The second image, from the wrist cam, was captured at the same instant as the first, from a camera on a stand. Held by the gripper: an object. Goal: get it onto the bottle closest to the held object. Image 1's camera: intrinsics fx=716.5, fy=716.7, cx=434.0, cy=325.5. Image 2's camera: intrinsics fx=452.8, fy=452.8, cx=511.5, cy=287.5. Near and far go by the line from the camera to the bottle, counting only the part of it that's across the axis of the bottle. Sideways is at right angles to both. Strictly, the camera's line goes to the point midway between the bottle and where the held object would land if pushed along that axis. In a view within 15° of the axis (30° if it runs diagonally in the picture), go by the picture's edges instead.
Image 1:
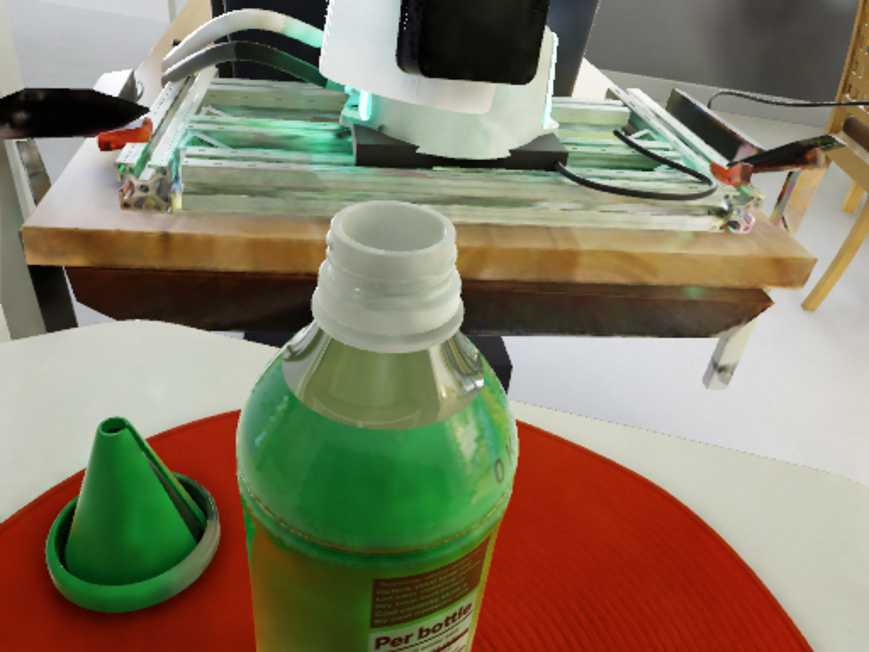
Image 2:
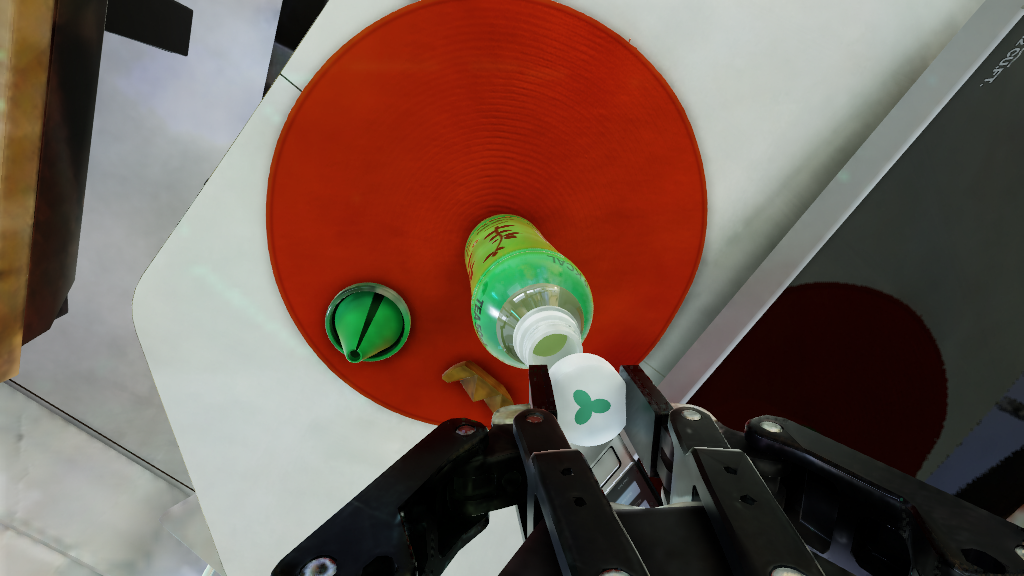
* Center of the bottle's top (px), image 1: (393, 226)
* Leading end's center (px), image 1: (404, 93)
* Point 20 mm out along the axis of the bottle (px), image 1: (400, 128)
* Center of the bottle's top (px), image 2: (555, 355)
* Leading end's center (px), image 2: (581, 390)
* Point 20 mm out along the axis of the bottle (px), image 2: (566, 378)
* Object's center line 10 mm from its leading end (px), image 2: (586, 400)
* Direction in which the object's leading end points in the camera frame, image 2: [-0.02, -0.11, 0.99]
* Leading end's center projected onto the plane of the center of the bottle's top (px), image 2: (564, 358)
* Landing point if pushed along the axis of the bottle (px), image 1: (394, 235)
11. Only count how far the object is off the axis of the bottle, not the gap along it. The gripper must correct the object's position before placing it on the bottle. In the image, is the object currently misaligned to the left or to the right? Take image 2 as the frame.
To the right
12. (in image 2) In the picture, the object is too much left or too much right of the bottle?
Too much right
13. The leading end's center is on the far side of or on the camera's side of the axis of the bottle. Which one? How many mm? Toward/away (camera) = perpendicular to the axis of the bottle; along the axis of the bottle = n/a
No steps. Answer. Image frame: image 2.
3.0 mm to the far side
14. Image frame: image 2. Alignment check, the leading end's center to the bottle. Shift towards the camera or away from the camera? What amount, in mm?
3.0 mm towards
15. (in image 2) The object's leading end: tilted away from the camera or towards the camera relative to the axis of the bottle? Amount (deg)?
13° away
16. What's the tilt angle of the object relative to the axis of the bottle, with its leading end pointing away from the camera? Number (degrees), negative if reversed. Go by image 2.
+13
